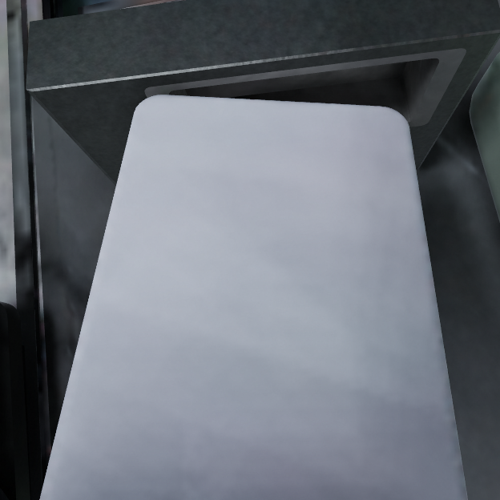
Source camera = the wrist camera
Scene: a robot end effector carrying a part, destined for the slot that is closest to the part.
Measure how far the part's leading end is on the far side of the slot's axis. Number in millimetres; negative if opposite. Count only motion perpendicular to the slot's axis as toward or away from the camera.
-10.3
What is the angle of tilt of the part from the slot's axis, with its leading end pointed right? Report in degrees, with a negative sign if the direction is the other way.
5.4
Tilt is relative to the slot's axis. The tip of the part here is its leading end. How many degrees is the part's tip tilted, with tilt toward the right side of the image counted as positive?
5.4°
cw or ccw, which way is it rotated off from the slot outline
cw
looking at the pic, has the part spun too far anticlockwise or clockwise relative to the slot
clockwise
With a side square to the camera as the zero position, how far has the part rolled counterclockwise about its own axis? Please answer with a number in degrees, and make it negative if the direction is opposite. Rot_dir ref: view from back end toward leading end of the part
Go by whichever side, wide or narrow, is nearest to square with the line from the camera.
-1.5
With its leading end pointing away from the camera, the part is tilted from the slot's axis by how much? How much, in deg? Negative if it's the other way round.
14.9
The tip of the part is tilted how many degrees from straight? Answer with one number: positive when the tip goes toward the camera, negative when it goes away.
-14.9°
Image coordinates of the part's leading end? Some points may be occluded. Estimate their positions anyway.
(269, 136)
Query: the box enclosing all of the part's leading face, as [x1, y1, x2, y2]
[149, 91, 396, 173]
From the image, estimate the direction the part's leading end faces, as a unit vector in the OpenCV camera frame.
[0.05, -0.87, 0.48]
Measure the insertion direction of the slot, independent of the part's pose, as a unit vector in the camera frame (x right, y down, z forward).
[-0.08, -0.96, 0.26]
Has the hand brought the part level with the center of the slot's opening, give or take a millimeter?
no
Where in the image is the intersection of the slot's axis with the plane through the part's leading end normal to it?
(305, 146)
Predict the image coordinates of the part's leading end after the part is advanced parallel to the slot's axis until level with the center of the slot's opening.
(265, 96)
